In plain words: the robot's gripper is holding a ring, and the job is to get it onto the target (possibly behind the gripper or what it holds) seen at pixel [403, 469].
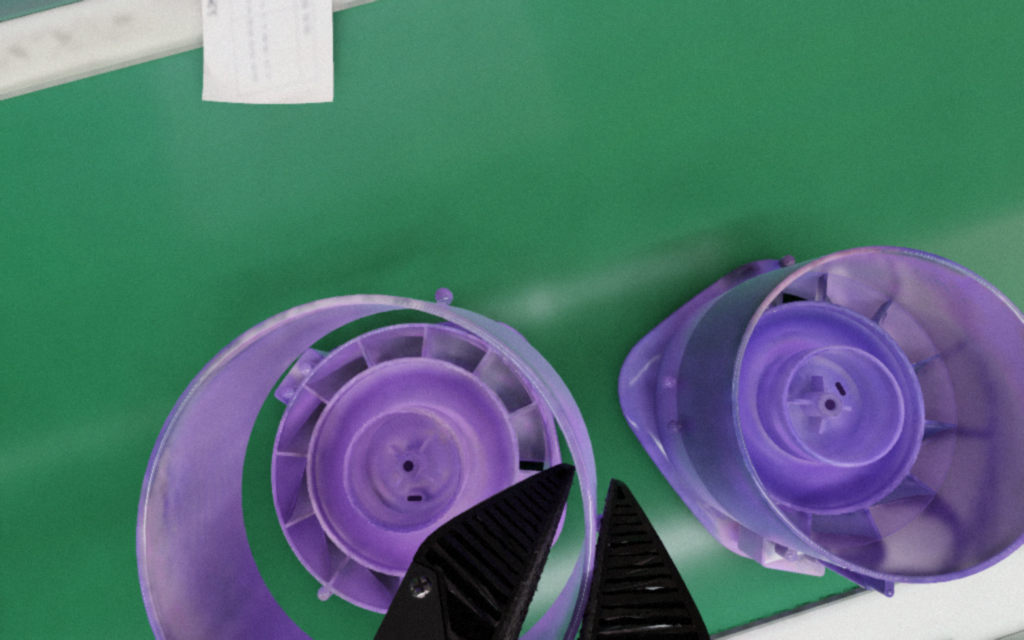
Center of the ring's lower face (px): [411, 484]
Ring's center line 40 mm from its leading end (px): [370, 517]
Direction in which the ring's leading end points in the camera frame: [0.07, 0.10, 0.99]
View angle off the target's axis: 14.4°
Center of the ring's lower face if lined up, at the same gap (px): [382, 482]
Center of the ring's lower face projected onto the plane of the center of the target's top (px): [427, 470]

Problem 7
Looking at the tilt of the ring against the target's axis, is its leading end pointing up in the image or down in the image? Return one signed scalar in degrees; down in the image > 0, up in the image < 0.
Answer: -2.8

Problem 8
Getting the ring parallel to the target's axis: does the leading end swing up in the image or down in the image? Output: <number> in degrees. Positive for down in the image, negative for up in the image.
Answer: 2.8

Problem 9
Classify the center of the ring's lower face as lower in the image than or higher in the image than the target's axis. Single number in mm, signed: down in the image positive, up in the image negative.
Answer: 0.6

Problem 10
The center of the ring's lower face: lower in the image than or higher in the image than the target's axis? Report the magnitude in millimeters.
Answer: Lower, 0.6 mm

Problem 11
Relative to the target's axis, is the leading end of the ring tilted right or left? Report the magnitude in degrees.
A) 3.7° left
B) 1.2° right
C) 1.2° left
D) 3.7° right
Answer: D

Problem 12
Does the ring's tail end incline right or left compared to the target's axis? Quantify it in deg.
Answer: Left, 3.7°
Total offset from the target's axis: 10.1 mm
